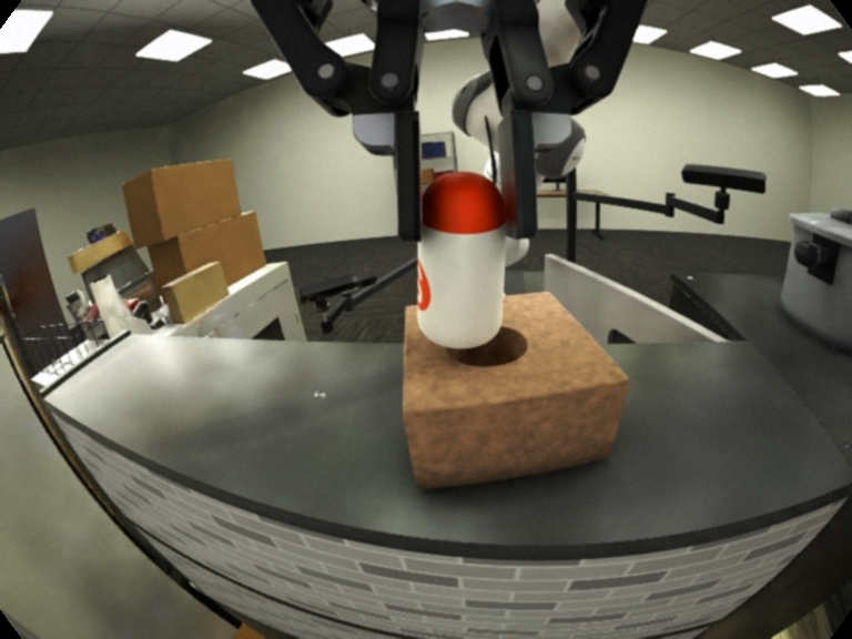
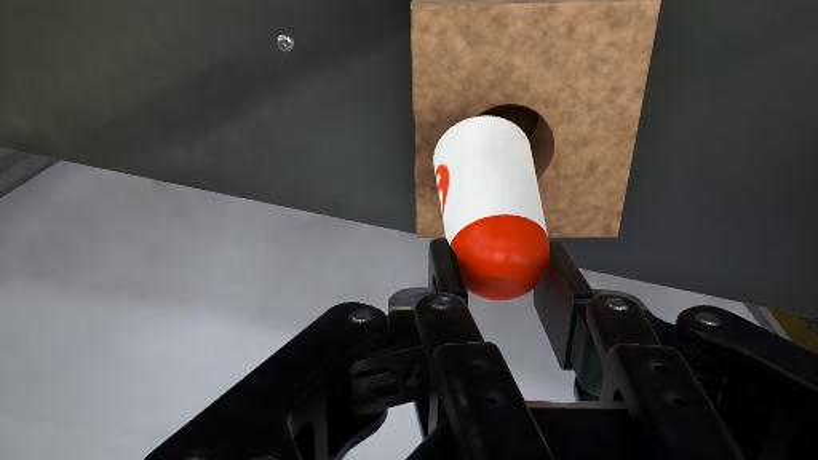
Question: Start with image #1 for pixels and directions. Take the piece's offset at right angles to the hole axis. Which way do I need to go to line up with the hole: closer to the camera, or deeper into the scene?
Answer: Closer to the camera.

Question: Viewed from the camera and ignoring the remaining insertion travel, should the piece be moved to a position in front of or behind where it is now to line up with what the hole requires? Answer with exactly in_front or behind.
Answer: in_front

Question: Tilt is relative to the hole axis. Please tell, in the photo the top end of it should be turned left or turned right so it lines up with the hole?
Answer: left

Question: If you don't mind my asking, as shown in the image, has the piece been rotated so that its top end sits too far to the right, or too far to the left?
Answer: Its top end sits 5° too far to the right.

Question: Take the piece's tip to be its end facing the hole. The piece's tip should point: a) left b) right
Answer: b

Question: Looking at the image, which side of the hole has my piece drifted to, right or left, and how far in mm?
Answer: Left, 10.5 mm

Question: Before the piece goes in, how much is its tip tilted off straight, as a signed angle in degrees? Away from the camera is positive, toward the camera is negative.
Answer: +14°

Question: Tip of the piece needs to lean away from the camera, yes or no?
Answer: No
